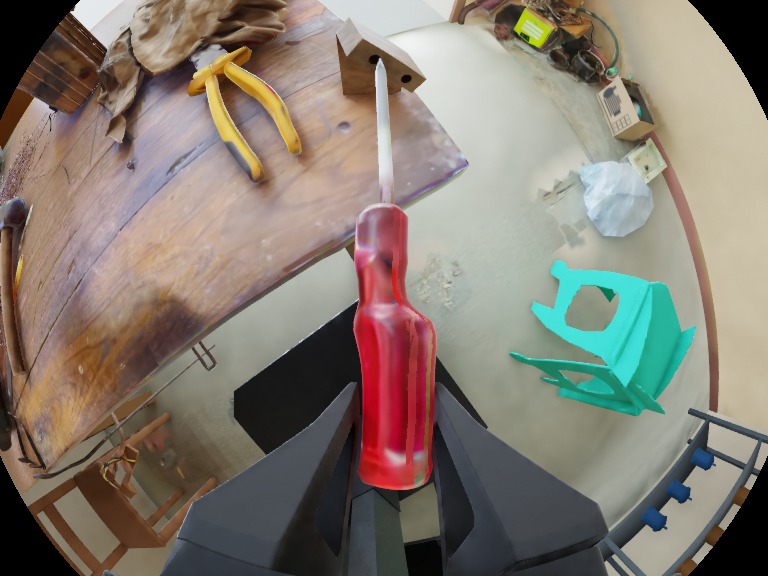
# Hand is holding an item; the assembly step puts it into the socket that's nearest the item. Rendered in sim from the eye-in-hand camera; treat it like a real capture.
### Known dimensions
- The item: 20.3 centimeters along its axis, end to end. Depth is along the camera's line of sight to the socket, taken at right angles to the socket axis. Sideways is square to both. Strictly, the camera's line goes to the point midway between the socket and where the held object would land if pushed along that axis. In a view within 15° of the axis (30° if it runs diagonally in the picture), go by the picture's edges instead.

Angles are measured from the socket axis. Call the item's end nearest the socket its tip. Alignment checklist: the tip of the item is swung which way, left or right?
right
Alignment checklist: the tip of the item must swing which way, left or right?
left
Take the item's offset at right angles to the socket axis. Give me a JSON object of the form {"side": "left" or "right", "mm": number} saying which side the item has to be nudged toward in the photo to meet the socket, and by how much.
{"side": "left", "mm": 2.6}
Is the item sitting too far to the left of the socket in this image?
No
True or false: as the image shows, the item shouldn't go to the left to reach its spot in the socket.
False
